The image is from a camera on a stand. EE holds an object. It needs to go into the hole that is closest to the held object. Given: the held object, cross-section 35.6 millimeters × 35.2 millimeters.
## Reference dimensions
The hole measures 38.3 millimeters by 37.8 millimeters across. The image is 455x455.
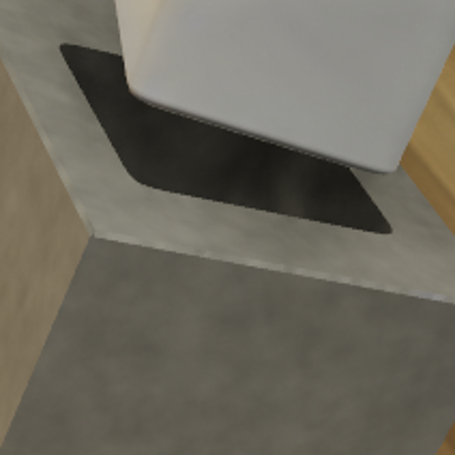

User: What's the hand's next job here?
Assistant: Twist the object 14.2 deg counterclockwise, as seen from its tail end. Then slide it straight in.
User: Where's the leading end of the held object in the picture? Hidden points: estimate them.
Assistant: [246, 87]
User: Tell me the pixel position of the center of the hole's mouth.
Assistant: [222, 136]
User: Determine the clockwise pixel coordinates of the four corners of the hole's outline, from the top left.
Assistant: [53, 39], [297, 95], [400, 238], [133, 184]
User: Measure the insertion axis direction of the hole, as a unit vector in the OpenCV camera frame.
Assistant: [-0.36, 0.81, 0.45]
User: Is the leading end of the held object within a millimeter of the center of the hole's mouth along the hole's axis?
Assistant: no
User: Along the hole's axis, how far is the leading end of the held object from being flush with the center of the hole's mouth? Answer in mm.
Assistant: 7.6 mm
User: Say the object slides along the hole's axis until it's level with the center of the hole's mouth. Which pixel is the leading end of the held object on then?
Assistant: [223, 137]
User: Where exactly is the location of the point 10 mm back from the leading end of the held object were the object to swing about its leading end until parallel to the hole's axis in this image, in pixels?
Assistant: [276, 19]
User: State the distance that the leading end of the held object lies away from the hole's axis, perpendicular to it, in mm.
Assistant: 0.3
